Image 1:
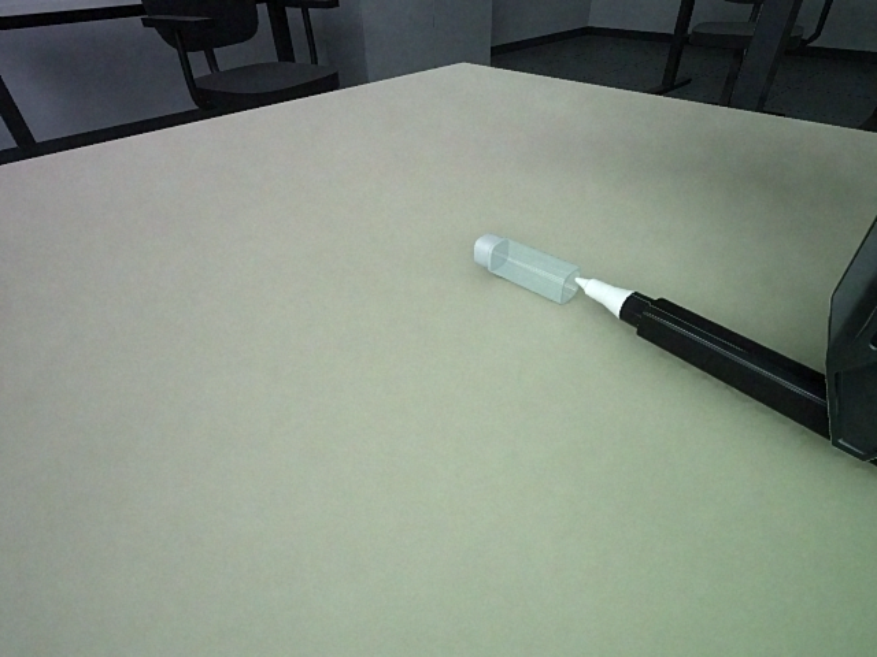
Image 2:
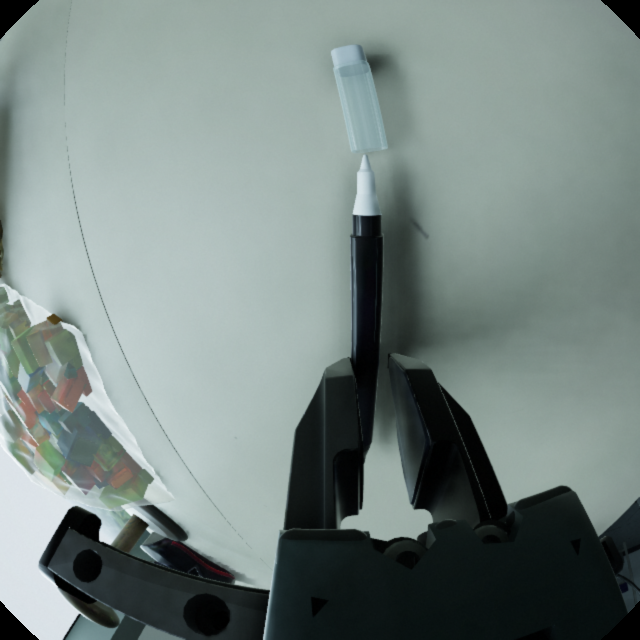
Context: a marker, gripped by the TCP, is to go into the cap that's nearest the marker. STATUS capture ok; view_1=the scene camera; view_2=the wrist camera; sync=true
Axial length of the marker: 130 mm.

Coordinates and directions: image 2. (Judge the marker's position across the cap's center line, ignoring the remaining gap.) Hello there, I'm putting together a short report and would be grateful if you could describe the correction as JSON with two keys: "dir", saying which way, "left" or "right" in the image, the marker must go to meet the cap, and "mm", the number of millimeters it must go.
{"dir": "right", "mm": 1.6}
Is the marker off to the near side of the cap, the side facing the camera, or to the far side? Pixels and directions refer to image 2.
near
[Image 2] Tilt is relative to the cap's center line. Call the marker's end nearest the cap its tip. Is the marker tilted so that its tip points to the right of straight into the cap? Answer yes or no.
yes
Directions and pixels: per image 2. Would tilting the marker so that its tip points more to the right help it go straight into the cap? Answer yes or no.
no
